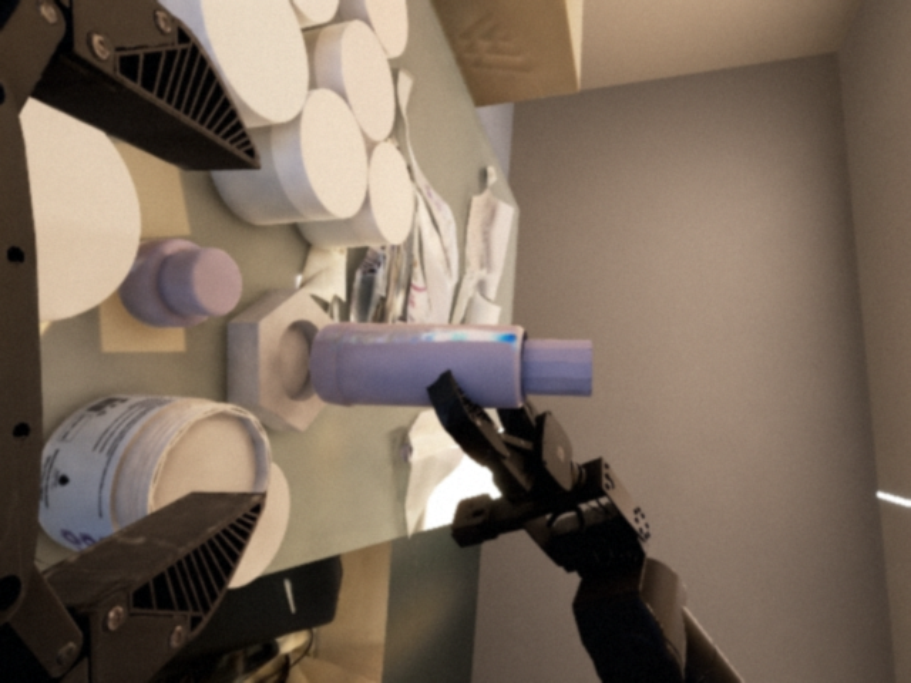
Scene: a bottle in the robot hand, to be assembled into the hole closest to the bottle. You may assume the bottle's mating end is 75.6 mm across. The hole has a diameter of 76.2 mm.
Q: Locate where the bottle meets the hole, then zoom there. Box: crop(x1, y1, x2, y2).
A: crop(190, 50, 690, 550)
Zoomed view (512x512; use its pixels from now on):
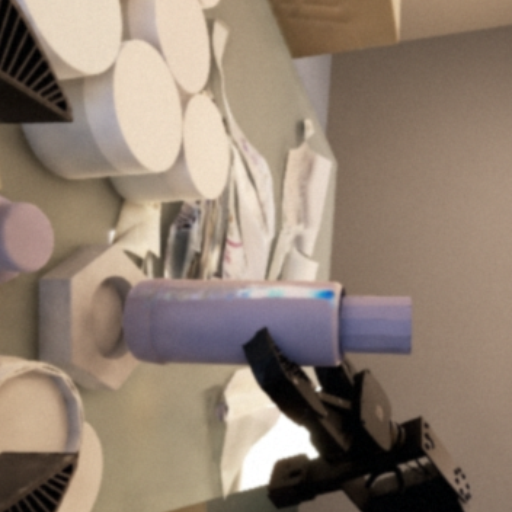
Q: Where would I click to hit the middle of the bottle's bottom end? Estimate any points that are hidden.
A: (141, 320)
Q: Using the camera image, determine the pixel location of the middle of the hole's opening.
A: (116, 317)
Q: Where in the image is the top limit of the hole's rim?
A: (117, 275)
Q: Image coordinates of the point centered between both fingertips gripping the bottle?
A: (254, 303)
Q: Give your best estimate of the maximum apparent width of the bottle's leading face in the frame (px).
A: 77
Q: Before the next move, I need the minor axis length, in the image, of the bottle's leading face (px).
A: 38
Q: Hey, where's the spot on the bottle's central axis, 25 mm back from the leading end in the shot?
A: (167, 321)
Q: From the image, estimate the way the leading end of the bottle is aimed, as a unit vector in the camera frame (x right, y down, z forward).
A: [-0.97, 0.00, 0.25]
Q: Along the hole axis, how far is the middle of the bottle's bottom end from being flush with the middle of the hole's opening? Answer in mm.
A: 28.8 mm
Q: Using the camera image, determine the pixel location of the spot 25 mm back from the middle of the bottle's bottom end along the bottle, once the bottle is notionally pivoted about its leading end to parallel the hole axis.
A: (165, 321)
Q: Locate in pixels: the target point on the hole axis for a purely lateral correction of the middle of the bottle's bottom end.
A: (143, 318)
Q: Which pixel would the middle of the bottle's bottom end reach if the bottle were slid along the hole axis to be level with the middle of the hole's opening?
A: (114, 319)
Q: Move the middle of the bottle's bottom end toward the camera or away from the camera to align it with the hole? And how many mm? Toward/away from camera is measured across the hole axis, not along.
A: 2.8 mm away
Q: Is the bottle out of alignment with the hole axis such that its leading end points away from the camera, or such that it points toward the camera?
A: Toward
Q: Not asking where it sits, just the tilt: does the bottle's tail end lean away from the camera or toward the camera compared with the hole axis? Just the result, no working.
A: Away
